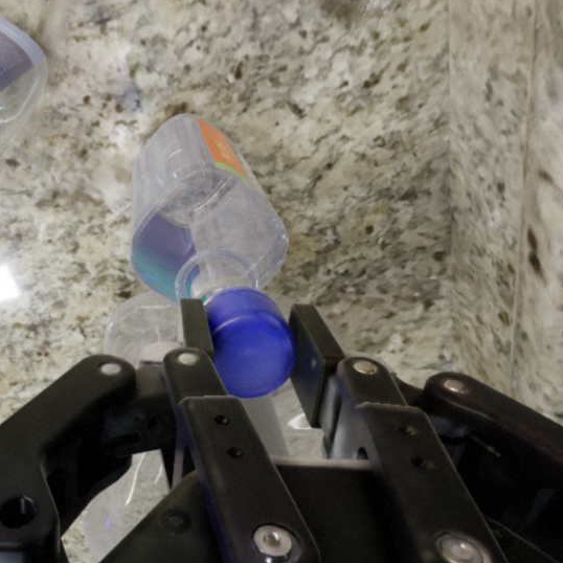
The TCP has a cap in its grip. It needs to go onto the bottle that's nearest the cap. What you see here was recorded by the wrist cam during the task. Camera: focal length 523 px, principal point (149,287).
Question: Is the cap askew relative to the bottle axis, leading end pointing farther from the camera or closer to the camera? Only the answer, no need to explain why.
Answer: farther
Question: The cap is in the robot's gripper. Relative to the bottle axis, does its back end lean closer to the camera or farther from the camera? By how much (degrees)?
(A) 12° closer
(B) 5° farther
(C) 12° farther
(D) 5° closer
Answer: A
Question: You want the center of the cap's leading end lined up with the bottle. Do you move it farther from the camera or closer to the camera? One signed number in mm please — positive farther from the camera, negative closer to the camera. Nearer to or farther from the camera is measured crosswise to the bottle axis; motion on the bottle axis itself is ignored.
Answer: 0.1
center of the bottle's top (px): (224,313)
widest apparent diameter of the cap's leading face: 91 px
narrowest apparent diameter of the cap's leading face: 83 px
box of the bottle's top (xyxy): [189, 282, 259, 341]
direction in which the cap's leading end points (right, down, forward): [0.01, -0.30, 0.95]
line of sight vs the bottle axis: 34°
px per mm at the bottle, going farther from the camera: 2.3
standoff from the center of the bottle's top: 11.7 mm
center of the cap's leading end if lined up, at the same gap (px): (228,331)
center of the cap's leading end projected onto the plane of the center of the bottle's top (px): (232,310)
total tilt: 13°
